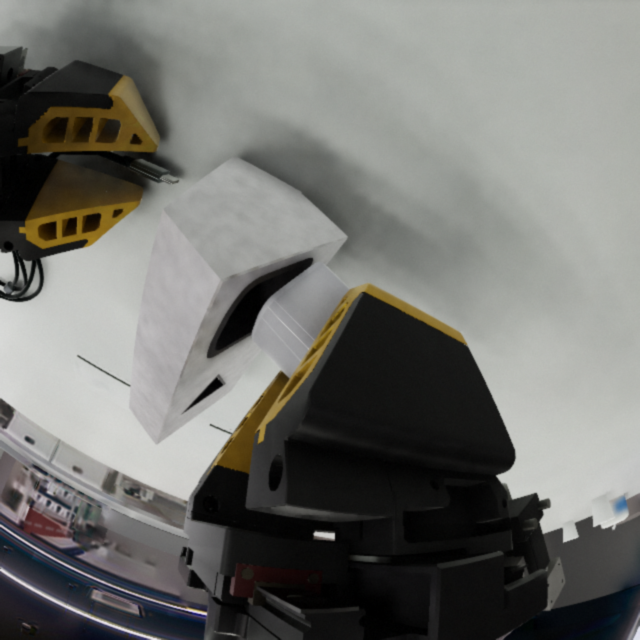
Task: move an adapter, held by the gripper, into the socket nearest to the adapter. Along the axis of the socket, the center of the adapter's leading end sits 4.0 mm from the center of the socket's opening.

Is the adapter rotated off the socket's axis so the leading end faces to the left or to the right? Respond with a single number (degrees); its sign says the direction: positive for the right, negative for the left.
-2
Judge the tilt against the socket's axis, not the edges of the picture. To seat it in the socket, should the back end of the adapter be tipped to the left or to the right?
left
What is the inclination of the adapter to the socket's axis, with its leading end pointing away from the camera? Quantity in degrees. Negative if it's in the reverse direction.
-2
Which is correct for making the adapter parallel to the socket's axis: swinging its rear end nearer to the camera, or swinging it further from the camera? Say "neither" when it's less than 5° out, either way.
neither
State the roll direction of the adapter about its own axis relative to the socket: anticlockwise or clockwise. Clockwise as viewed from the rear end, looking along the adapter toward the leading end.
anticlockwise
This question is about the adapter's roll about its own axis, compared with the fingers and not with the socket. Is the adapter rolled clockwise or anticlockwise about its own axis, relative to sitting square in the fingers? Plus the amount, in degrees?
anticlockwise, 15°
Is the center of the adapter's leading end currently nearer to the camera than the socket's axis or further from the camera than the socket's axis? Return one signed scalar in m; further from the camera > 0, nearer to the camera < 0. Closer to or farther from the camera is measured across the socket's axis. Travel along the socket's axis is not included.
-0.0004
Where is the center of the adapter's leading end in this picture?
(283, 300)
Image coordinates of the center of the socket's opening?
(259, 309)
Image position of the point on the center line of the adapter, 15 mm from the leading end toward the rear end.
(310, 328)
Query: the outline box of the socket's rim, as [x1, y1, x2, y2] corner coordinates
[215, 266, 303, 350]
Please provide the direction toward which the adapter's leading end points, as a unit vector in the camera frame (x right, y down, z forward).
[-0.70, -0.71, 0.08]
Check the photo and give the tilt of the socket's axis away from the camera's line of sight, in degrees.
74°
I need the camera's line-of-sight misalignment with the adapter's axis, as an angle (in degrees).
78°
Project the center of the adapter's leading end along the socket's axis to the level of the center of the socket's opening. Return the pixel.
(276, 293)
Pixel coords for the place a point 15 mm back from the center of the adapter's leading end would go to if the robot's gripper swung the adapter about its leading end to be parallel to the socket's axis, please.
(309, 329)
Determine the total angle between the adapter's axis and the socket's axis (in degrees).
3°
